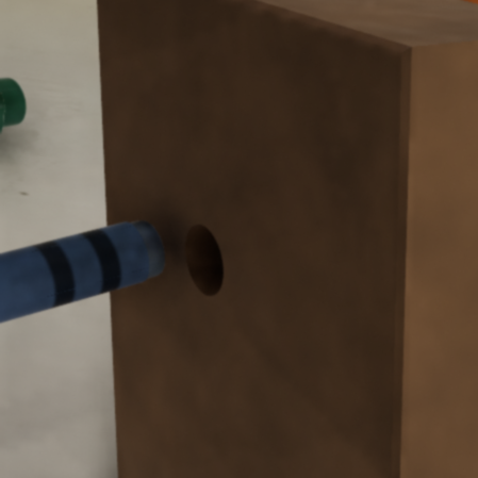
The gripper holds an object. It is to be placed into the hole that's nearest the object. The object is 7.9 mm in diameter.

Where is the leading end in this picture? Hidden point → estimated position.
(152, 247)
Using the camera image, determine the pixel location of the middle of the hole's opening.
(204, 260)
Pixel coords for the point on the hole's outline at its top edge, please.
(196, 224)
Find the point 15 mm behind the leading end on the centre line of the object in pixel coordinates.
(34, 278)
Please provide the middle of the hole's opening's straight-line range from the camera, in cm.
17.8 cm
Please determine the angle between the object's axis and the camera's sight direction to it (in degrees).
65°
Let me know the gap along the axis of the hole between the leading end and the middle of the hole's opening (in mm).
2.8 mm
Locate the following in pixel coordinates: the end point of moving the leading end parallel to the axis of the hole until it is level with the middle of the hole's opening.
(172, 242)
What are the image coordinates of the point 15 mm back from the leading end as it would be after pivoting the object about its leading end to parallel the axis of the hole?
(32, 270)
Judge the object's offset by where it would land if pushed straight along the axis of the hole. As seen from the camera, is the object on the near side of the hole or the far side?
far
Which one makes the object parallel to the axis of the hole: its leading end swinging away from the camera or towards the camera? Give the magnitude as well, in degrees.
away, 1°
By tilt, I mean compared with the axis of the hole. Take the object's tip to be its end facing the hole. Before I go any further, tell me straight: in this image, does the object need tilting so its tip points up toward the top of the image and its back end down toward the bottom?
No
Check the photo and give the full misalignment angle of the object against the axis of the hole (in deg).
4°
